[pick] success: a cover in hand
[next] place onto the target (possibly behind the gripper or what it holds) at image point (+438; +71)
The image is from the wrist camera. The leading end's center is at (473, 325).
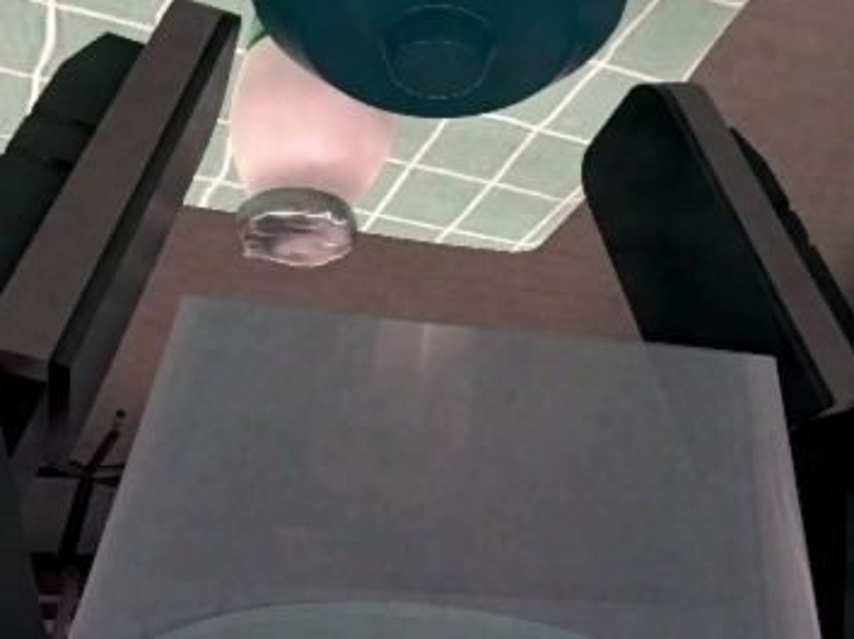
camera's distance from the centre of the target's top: 8.7 cm
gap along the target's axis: 24.7 mm
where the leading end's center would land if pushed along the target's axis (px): (469, 86)
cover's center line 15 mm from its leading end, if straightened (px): (477, 541)
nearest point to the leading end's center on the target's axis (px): (434, 313)

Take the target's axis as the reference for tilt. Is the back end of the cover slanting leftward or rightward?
It slants leftward.

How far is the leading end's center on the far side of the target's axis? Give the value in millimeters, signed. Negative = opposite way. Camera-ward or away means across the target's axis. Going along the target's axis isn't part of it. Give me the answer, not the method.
2.5

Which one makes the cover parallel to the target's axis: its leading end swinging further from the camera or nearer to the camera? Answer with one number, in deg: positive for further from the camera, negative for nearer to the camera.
21

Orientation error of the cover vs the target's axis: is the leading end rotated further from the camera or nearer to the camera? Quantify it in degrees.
21° nearer
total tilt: 22°
